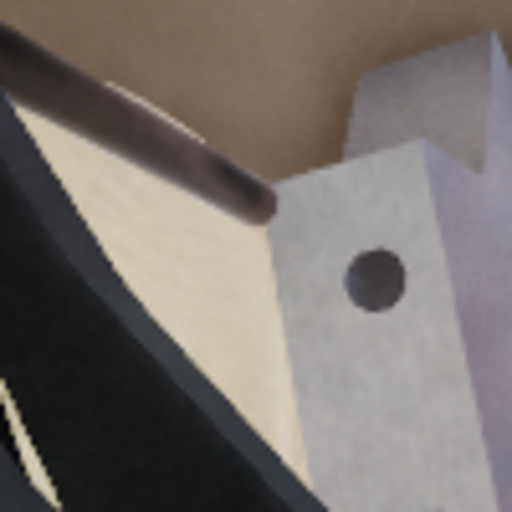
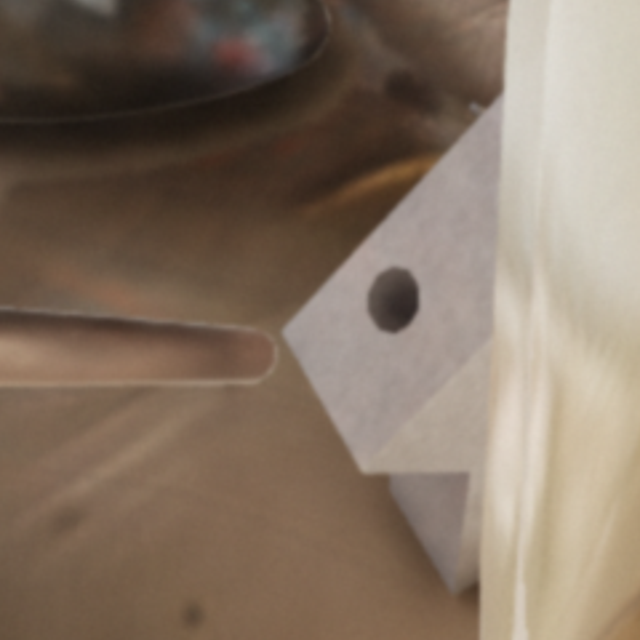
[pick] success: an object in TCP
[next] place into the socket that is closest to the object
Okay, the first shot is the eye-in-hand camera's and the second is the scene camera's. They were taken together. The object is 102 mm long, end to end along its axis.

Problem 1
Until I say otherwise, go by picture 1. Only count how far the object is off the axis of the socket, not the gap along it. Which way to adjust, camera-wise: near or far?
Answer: Near.
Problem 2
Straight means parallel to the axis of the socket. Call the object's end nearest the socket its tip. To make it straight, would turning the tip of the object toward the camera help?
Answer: No
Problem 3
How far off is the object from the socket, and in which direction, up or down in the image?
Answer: 2.0 mm up
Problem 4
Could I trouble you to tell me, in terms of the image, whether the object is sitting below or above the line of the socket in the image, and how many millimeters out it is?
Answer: Above, 2.0 mm
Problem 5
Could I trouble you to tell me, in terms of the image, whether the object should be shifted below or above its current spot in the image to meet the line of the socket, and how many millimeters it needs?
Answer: Below, 2.0 mm
